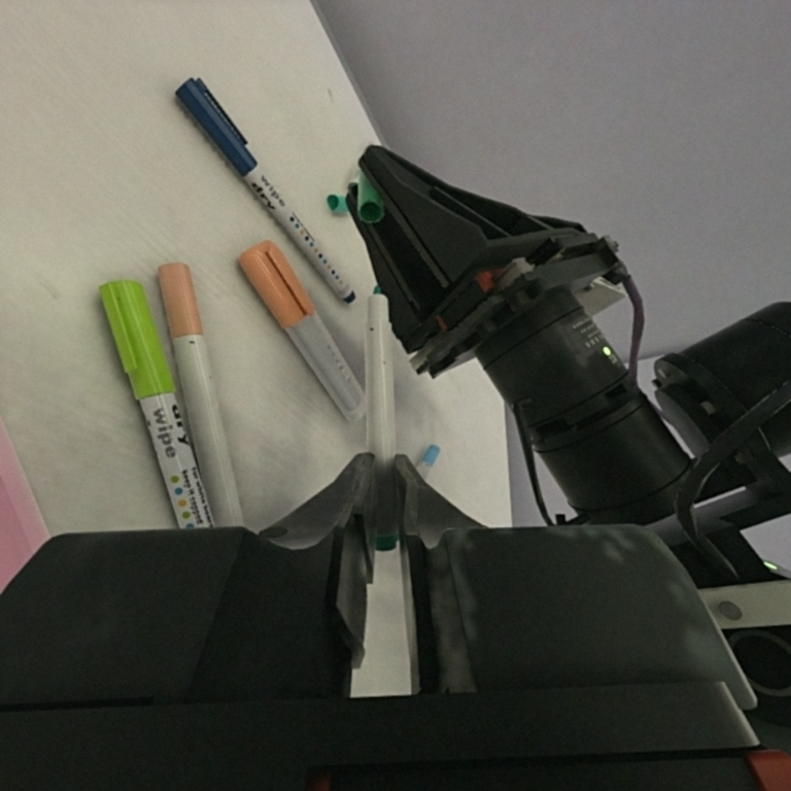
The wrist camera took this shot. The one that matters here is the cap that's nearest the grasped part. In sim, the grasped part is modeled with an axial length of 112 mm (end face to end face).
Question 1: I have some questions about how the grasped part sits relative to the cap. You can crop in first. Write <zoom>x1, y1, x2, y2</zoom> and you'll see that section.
<zoom>260, 150, 460, 350</zoom>
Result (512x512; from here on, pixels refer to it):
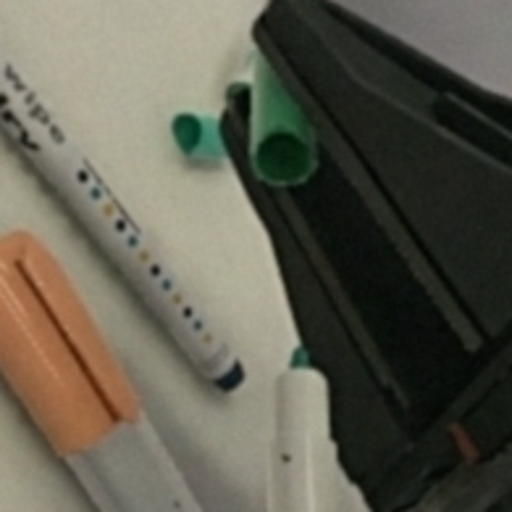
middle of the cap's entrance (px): (283,158)
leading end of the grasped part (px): (298,347)
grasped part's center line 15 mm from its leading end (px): (301,427)
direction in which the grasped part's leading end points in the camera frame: [-0.04, -0.98, 0.18]
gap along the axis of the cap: 35.0 mm
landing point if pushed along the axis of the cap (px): (296,210)
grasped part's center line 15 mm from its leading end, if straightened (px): (299,414)
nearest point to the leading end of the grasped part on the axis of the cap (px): (283,299)
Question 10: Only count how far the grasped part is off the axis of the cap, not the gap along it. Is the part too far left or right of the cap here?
right
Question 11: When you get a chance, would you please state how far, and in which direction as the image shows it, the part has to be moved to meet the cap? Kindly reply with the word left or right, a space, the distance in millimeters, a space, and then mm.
left 2.5 mm
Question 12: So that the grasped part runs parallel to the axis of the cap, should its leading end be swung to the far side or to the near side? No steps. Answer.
far side
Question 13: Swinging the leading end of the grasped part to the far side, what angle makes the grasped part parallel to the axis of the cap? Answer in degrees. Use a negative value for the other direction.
15.8
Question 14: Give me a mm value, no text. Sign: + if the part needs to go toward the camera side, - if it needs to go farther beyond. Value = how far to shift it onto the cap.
10.9
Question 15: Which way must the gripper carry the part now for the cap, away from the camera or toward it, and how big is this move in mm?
Toward the camera, 10.9 mm.
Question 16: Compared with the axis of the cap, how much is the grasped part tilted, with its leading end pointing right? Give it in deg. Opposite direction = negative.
-1.1
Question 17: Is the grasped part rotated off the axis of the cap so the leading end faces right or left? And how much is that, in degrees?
left, 1.1°
